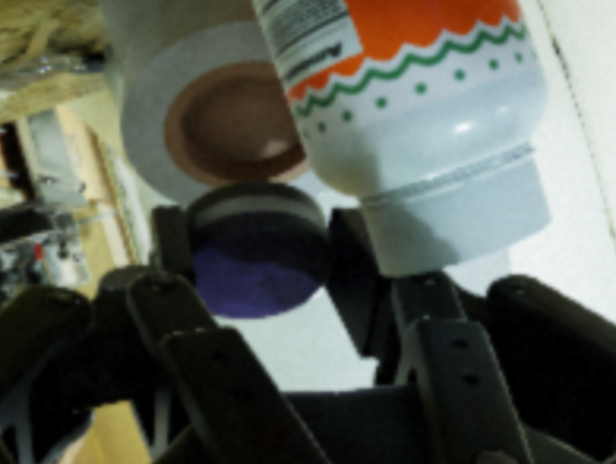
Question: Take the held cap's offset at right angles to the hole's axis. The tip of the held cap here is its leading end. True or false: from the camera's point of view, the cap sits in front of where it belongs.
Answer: False
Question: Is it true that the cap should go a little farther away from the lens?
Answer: No
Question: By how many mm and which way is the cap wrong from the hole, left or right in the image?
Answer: 3.5 mm left
